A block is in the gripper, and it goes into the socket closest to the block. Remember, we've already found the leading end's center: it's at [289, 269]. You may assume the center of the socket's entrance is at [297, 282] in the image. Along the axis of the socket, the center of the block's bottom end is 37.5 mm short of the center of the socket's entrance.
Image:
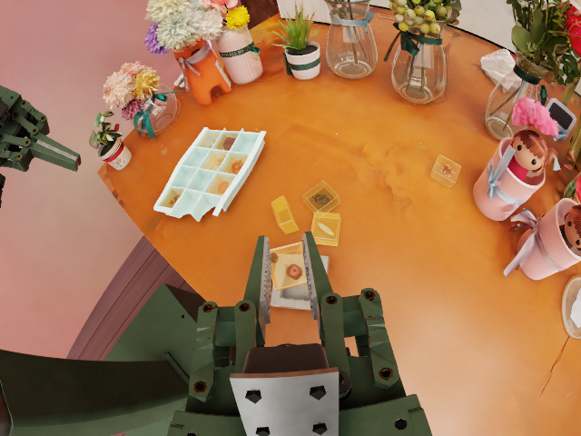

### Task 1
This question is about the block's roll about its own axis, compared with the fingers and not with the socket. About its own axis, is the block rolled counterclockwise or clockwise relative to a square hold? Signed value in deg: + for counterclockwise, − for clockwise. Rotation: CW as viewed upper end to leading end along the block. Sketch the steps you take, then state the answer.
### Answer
Across its leading end, its midline runs from [272, 273] to [306, 265]
Square in the fingers, that would run from [272, 270] to [306, 267]
So it's rolled about 9° counterclockwise
So: 9
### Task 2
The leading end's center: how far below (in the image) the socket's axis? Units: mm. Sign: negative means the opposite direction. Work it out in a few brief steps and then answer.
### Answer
Leading end at [289, 269], socket at [297, 282]
Gap along the axis ≈ 37.5 mm
Pushed straight in, it lands at [297, 278]
Its miss has a component of 3.8 px up in the image
Scale that way ≈ 1.02 px/mm
Offset = 3.8 / 1.02 = 3.7 mm
So: -3.7
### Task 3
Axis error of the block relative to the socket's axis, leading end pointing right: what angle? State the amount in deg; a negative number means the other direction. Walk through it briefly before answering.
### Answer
Leading end at [289, 269]
10 mm back along its center line: [288, 266]
If it were straight, that would be at [286, 266]
The difference has a component of 2.0 px right
At about 1.26 px/mm, that's 2.0 / 1.26 = 1.6 mm
Its upper end leans asin(1.6 / 10) = 9° that way, so its leading end points left
So: -9
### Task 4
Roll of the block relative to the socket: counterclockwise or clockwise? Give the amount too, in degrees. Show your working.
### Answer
Across its leading end, its midline runs from [272, 273] to [306, 265]
Matched to the socket, that would run from [272, 267] to [306, 270]
So it's rolled about 20° counterclockwise
So: counterclockwise, 20°
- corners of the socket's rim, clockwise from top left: [283, 263], [315, 265], [312, 300], [279, 297]
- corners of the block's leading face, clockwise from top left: [268, 255], [301, 247], [310, 282], [276, 291]
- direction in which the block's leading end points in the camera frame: [0.04, 0.40, 0.92]
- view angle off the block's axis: 12°
